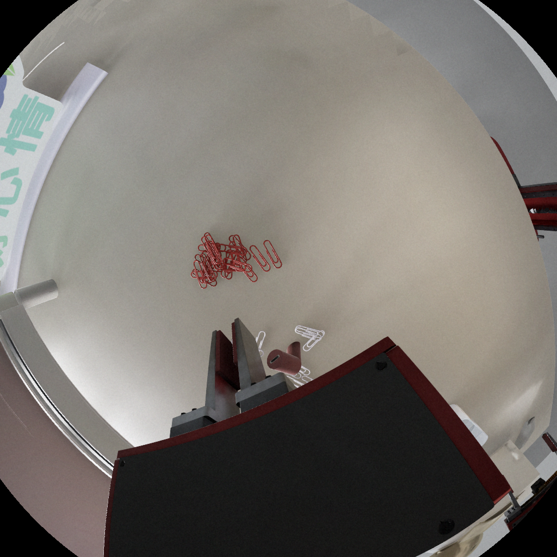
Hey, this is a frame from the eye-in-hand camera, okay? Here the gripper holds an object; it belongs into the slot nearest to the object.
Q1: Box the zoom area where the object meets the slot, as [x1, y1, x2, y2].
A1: [220, 310, 320, 410]
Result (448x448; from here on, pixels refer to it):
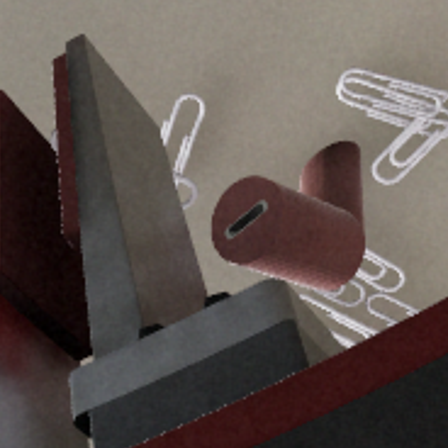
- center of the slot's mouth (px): (246, 219)
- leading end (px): (194, 202)
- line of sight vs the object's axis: 61.8 degrees
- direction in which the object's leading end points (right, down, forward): [0.77, 0.51, 0.38]
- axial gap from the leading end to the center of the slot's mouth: 14.3 mm
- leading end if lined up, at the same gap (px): (195, 201)
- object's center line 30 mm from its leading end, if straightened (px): (70, 153)
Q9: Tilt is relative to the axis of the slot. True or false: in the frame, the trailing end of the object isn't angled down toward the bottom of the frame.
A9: True
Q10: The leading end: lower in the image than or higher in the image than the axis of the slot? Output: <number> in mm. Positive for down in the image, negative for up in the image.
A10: 0.3
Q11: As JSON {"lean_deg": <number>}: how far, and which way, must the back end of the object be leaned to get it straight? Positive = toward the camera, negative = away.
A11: {"lean_deg": 16.6}
